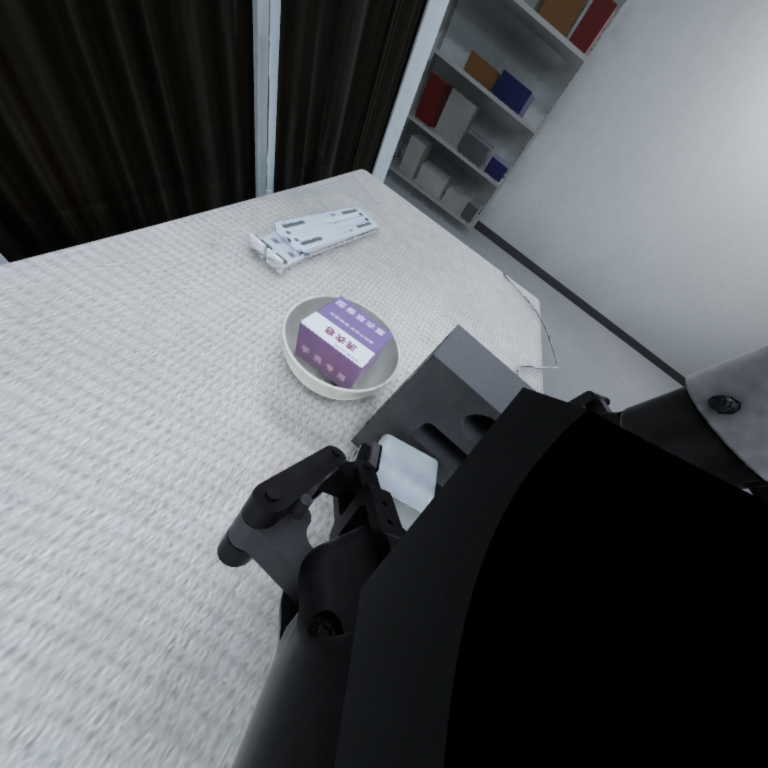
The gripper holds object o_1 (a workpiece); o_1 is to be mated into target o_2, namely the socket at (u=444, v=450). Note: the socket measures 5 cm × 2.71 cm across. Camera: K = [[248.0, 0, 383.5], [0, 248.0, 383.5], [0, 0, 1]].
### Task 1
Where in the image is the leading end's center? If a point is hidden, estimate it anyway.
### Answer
(405, 456)

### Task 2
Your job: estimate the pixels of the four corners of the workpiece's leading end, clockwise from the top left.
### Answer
(385, 431), (440, 461), (424, 480), (372, 451)

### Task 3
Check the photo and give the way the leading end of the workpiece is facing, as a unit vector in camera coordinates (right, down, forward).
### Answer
[0.27, -0.46, 0.85]

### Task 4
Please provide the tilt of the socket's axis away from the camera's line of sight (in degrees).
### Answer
54 degrees

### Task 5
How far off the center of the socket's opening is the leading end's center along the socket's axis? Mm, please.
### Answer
9.4 mm

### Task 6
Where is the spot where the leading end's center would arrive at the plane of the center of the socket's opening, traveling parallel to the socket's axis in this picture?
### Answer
(410, 448)

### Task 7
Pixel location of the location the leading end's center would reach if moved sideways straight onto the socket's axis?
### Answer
(439, 459)

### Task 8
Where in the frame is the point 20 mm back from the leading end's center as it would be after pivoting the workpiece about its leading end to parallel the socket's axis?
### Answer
(393, 476)

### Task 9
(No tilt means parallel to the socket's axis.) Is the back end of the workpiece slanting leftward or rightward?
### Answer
It slants rightward.

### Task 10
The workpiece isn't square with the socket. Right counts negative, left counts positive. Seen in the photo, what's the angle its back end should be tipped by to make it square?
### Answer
13°

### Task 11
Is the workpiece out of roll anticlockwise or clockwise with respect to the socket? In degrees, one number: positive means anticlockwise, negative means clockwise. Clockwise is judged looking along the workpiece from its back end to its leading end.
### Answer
10

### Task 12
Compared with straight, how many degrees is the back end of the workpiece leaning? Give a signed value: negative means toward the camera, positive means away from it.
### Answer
-15°

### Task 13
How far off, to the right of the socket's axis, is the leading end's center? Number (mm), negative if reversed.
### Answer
-22.6

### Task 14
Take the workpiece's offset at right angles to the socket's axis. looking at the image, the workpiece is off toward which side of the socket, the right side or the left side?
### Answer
the left side

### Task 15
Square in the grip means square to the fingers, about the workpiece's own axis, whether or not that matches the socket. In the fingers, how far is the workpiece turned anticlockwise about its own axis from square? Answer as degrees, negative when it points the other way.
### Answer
7

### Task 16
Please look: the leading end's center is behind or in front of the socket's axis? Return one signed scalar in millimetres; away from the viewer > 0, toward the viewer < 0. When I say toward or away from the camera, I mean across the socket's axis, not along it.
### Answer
21.7

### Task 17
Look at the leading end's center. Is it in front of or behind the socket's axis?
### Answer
Behind

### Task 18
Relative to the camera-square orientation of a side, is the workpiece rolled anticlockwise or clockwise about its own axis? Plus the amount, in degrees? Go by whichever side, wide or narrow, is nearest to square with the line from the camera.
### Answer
Clockwise, 15 degrees
